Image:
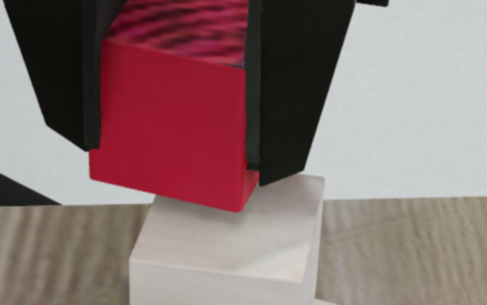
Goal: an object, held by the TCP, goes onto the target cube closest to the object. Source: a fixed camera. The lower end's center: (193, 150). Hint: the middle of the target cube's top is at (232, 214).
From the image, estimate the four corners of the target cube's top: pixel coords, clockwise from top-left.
(170, 155), (326, 174), (303, 280), (126, 258)
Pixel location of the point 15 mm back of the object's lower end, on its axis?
(195, 82)
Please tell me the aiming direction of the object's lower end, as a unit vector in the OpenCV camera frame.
[-0.11, 0.87, 0.49]
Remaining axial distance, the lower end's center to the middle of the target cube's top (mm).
4.7 mm
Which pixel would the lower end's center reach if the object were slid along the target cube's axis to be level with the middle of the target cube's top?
(193, 171)
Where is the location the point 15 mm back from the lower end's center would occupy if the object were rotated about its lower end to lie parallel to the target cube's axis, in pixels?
(194, 82)
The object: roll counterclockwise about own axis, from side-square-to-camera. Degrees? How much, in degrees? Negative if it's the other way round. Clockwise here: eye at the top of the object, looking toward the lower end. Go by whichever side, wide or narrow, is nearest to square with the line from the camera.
-21
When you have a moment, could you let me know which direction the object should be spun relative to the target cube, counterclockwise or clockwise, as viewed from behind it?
Counterclockwise
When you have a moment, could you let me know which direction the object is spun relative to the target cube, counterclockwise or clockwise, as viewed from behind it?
Clockwise
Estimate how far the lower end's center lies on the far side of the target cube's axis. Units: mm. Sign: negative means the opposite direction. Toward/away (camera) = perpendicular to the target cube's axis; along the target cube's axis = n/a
12.7
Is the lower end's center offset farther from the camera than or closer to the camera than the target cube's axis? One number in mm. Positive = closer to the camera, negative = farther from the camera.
-12.7
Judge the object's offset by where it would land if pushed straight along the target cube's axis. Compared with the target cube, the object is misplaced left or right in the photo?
Left
